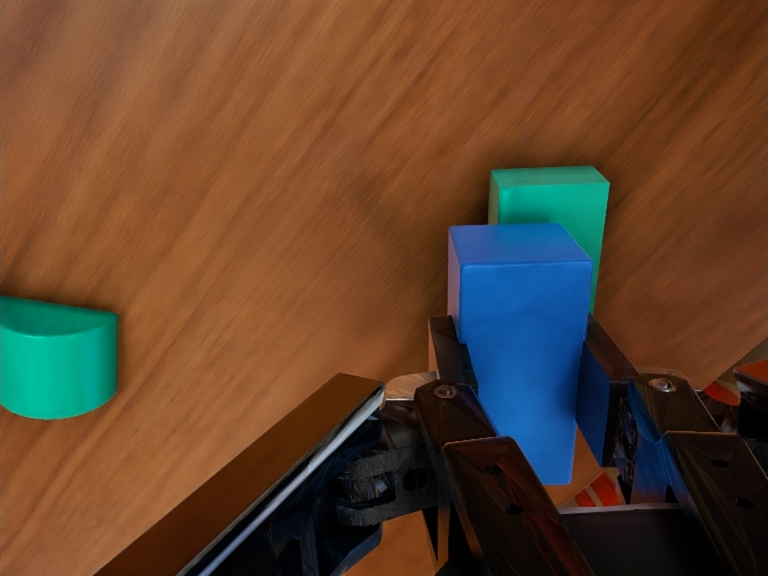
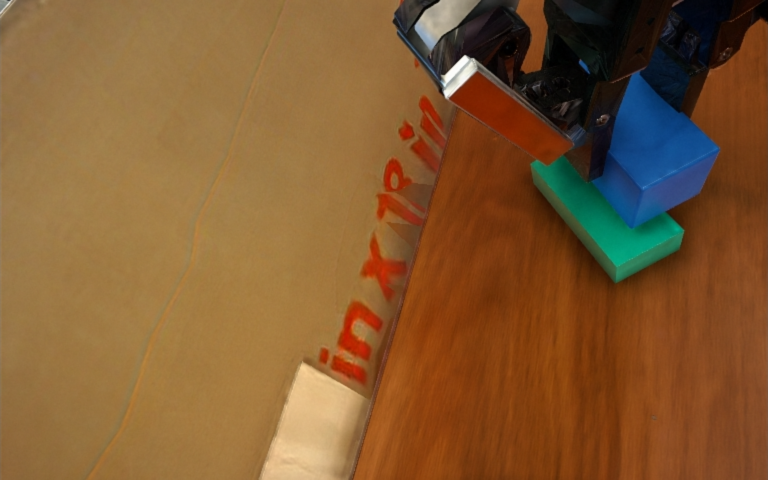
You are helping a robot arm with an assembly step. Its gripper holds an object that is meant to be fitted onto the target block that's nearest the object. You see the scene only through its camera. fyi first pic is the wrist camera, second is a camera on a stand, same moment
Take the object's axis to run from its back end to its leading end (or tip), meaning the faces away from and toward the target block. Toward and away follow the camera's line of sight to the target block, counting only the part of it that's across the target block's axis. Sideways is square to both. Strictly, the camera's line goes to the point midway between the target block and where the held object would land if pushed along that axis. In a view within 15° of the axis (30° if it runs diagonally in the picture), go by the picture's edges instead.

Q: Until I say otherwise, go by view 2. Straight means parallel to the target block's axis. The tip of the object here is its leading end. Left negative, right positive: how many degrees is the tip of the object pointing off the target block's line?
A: -4°
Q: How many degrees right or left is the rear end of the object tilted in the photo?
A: 4° right.
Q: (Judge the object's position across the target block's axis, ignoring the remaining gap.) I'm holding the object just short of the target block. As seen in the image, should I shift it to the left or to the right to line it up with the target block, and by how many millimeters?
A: To the left, 5 mm
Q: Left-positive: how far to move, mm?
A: 5 mm
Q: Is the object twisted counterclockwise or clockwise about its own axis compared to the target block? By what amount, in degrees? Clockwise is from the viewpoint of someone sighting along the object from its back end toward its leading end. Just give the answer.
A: clockwise, 1°
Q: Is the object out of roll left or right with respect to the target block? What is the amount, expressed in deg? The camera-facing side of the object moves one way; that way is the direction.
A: left, 1°
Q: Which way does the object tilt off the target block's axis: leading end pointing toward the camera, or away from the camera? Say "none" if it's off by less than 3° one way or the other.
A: away
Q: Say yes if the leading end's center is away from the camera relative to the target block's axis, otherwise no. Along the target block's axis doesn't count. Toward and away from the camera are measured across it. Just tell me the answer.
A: yes
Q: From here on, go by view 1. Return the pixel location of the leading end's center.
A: (499, 328)
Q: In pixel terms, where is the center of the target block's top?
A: (545, 290)
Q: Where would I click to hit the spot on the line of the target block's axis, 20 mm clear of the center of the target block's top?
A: (564, 328)
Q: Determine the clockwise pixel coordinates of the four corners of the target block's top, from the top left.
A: (498, 186), (610, 181), (585, 379), (489, 383)
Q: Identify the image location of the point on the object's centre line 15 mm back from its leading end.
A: (510, 354)
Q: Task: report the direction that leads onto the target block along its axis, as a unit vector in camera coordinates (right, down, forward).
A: [-0.02, -0.47, 0.88]
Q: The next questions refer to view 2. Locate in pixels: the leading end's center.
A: (617, 157)
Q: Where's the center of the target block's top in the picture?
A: (600, 194)
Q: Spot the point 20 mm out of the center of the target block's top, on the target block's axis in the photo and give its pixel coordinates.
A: (601, 163)
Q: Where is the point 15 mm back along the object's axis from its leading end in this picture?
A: (621, 135)
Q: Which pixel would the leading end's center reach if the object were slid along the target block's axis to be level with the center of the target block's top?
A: (616, 165)
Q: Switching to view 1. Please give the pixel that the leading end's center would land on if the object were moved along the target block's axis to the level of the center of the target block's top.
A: (496, 318)
